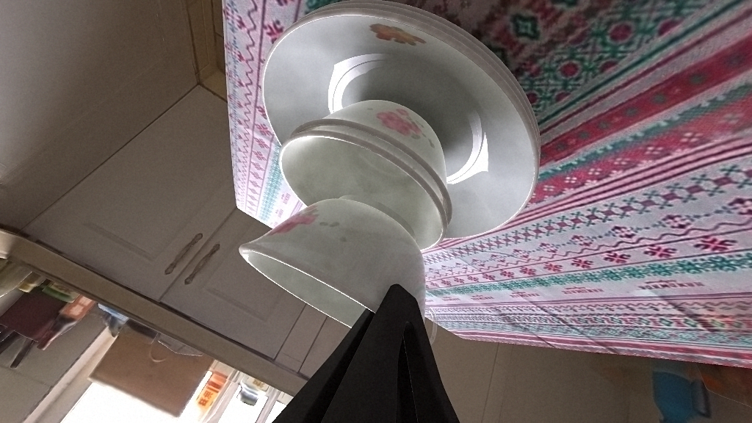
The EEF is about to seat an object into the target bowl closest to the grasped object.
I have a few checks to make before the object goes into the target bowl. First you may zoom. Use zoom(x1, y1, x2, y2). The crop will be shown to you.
zoom(230, 20, 570, 360)
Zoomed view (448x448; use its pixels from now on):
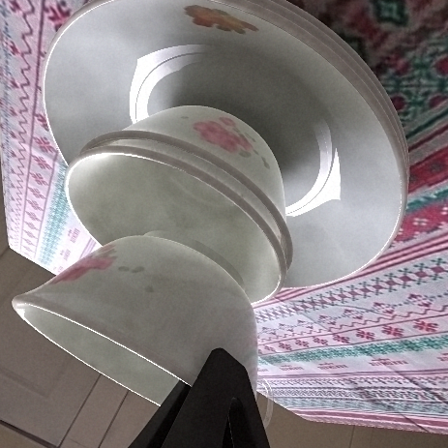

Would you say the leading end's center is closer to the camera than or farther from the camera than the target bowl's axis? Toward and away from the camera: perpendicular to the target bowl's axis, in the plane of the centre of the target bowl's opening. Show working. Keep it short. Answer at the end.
Leading end at (191,268), target bowl at (168,242)
Gap along the axis ≈ 4.1 mm
Pushed straight in, it lands at (194,261)
Its miss has a component of 4.5 px farther from the camera
Scale that way ≈ 0.99 px/mm
Offset = 4.5 / 0.99 = 4.5 mm
=> farther

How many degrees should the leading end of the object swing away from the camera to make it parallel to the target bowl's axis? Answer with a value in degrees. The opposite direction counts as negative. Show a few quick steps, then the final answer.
If it were straight, the object would be seen about 64° from end-on
It's seen about 66° from end-on
Its tail end leans 66 - 64 = 2° farther from the camera, so its leading end points closer to the camera
=> 2

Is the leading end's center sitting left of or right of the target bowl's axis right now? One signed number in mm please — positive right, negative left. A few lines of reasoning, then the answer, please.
Leading end at (191,268), target bowl at (168,242)
Gap along the axis ≈ 4.1 mm
Pushed straight in, it lands at (194,261)
Its miss has a component of 31.8 px right
Scale that way ≈ 2.16 px/mm
Offset = 31.8 / 2.16 = 14.7 mm
=> 14.7

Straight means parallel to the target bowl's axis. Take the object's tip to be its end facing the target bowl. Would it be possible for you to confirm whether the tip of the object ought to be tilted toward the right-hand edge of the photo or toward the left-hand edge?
It ought to be tilted toward the left-hand edge.

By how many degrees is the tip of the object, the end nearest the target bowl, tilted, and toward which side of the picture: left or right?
2° to the right
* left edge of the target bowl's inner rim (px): (68,190)
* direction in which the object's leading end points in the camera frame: [0.44, -0.78, 0.45]
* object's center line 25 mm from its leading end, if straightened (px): (167,315)
